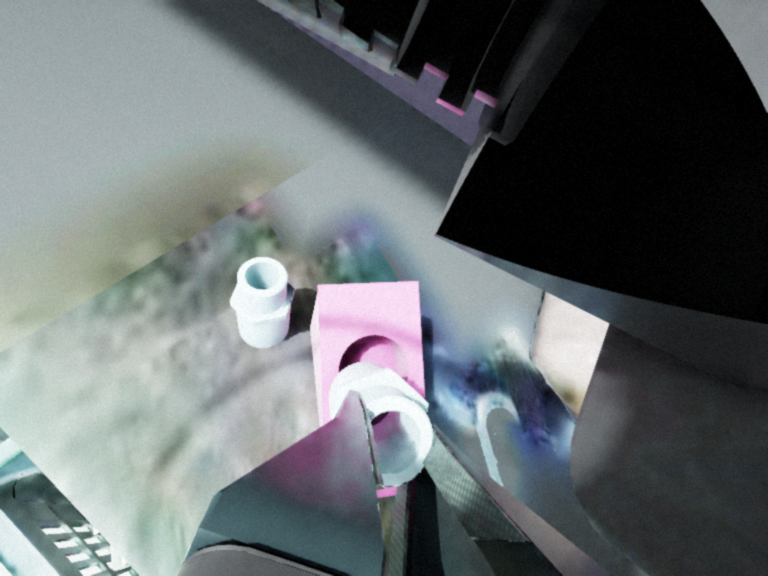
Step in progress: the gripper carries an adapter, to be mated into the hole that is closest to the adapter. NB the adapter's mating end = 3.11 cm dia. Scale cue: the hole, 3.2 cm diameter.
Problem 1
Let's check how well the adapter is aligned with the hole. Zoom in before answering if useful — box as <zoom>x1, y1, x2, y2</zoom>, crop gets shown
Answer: <zoom>280, 300, 480, 500</zoom>
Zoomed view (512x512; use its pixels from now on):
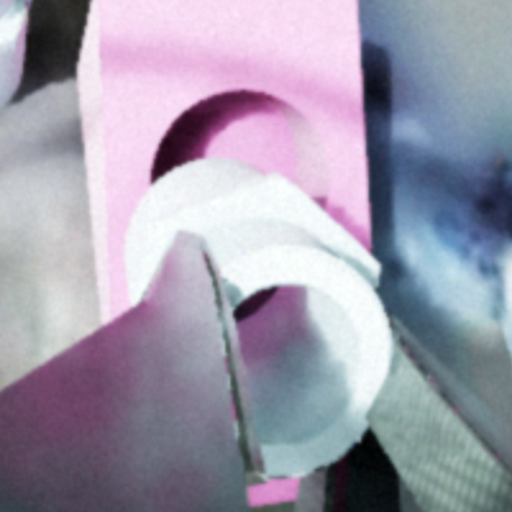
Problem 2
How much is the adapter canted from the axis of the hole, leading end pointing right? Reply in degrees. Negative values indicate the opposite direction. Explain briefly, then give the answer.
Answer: Leading end at (215, 248)
50 mm back along its center line: (268, 334)
If it were straight, that would be at (265, 337)
The difference has a component of 2.5 px right
At about 8.13 px/mm, that's 2.5 / 8.13 = 0.3 mm
Its tail end leans asin(0.3 / 50) = 0° that way
Final answer: 0
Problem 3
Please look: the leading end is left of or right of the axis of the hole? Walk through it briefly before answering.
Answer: Leading end at (215, 248), hole at (241, 181)
Gap along the axis ≈ 1.7 mm
Pushed straight in, it lands at (214, 246)
Its miss has a component of 26.9 px left
Scale that way ≈ 5.65 px/mm
Offset = 26.9 / 5.65 = 4.8 mm
Final answer: Left
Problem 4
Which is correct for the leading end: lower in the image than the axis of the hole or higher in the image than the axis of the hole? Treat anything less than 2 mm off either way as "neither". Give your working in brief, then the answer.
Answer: Leading end at (215, 248), hole at (241, 181)
Gap along the axis ≈ 1.7 mm
Pushed straight in, it lands at (214, 246)
Its miss has a component of 64.0 px down in the image
Scale that way ≈ 5.79 px/mm
Offset = 64.0 / 5.79 = 11.1 mm
Final answer: Lower
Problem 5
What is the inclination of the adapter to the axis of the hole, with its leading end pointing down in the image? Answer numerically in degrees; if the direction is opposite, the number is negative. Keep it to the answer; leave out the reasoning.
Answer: 0
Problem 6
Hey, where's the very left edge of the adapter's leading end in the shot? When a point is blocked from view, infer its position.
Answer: (124, 252)
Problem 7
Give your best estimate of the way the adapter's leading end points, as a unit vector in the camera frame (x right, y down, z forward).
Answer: [-0.18, 0.08, 0.98]
